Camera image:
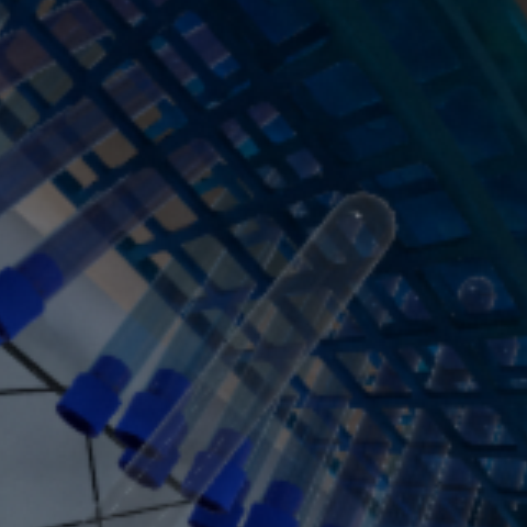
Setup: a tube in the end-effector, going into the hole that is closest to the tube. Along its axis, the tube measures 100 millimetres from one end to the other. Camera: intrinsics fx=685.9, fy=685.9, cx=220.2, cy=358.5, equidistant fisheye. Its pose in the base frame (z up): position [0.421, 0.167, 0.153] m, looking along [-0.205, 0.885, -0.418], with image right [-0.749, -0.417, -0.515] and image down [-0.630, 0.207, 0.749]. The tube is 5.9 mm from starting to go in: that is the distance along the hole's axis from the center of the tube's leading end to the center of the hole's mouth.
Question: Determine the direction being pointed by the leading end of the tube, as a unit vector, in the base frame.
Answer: [-0.03, -0.20, -0.98]

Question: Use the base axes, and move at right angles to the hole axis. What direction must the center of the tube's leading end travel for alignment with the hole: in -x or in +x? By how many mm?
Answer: -x, 7 mm

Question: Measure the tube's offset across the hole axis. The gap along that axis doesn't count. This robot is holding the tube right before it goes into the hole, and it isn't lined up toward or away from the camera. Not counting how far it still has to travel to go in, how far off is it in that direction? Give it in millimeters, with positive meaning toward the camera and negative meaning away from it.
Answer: +3 mm

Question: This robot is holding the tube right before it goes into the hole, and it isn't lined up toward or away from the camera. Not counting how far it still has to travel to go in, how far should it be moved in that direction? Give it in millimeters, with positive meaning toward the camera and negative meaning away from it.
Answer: -3 mm

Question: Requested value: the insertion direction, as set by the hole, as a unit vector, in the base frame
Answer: [0.00, 0.00, -1.00]

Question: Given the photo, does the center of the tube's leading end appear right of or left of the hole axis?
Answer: Left

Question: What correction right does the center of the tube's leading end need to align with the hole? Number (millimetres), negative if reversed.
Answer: 6

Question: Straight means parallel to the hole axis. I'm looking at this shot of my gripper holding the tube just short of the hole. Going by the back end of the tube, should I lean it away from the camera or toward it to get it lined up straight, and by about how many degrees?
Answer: Toward the camera, 10°

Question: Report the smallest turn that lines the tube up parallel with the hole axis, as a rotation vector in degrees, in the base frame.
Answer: [11, -2, 0]

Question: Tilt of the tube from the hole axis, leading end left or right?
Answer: Right

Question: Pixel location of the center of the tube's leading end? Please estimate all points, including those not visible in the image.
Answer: (379, 203)

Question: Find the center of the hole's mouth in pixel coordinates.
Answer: (412, 211)

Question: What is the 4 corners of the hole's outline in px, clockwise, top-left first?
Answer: (350, 185), (424, 161), (476, 240), (401, 255)

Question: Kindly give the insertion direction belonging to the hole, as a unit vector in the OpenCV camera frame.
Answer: [0.51, -0.75, 0.42]

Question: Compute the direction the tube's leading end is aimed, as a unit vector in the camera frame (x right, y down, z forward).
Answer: [0.61, -0.76, 0.24]

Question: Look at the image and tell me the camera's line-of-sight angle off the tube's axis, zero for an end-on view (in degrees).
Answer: 58°

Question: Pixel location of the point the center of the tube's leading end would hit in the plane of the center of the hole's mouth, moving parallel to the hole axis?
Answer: (391, 184)

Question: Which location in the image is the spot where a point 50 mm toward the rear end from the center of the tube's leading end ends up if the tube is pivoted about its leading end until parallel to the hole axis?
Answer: (240, 425)

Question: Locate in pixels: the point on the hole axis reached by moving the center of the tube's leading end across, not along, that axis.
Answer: (401, 231)
